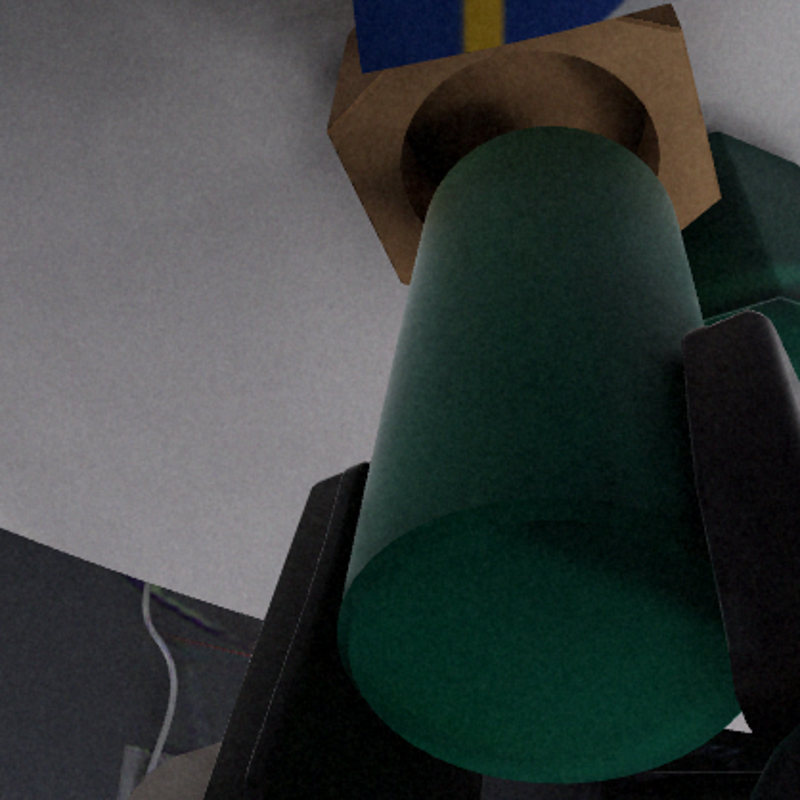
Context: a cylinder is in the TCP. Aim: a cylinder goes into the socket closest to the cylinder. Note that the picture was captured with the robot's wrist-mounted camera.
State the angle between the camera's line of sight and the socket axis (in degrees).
34

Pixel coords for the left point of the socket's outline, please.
[400, 181]

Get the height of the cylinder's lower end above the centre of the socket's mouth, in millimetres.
11.3

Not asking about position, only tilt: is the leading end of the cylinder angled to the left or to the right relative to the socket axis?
Right

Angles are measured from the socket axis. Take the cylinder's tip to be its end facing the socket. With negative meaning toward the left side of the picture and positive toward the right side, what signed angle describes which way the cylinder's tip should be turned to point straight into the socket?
-4°

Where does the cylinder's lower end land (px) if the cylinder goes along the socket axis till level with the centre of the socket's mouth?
[544, 189]

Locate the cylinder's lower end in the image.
[551, 245]

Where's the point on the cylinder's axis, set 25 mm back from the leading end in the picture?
[545, 364]

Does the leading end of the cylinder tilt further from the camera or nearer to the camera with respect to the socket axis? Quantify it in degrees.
12° further

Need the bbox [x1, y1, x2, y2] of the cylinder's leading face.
[424, 123, 679, 354]

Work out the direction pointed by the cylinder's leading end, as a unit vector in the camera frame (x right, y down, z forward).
[0.03, -0.44, 0.90]

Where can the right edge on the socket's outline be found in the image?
[661, 154]

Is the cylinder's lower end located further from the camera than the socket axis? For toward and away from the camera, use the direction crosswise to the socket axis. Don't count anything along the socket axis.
Yes

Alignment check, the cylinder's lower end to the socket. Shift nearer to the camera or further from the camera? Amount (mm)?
3.4 mm nearer

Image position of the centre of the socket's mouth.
[531, 167]

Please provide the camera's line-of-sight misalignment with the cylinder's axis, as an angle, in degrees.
26

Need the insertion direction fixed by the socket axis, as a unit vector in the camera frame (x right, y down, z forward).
[-0.06, -0.61, 0.79]
